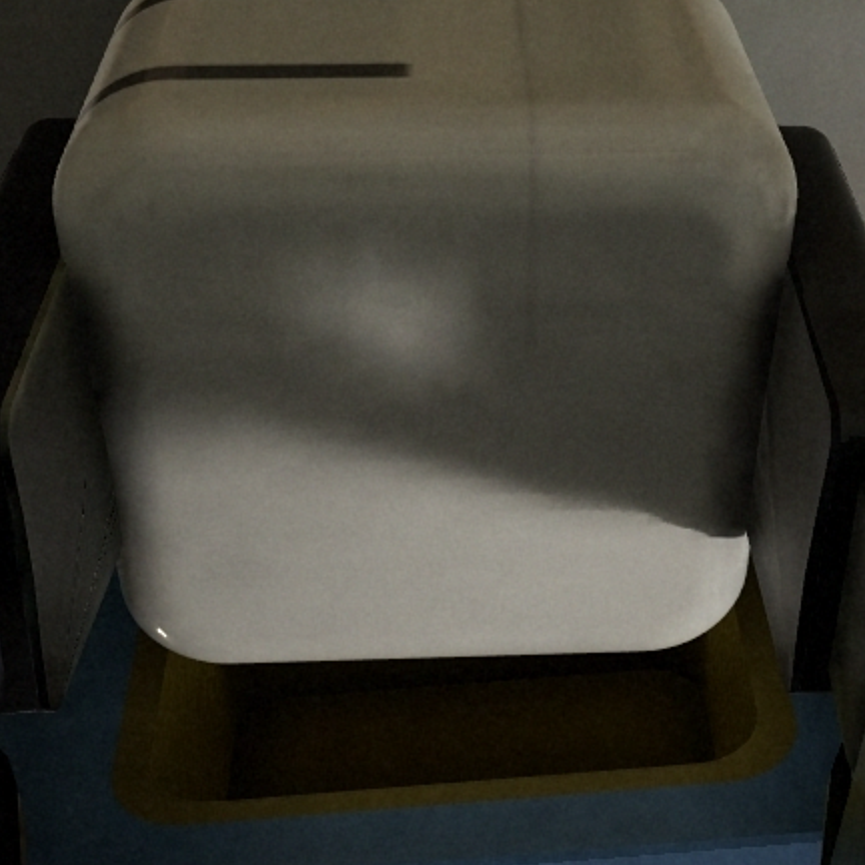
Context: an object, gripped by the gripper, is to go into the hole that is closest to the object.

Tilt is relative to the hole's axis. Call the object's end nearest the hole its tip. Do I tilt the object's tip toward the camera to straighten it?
No.
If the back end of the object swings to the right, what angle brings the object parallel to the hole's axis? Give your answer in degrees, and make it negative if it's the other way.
-4
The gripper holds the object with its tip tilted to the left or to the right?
The tip is tilted to the left.
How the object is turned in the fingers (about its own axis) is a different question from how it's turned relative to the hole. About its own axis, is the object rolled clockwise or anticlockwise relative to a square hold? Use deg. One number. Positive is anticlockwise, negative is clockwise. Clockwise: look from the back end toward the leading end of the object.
1
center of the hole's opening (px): (451, 624)
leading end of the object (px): (437, 548)
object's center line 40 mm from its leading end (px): (428, 94)
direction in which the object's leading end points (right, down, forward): [-0.01, 0.83, 0.55]
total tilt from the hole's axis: 5°
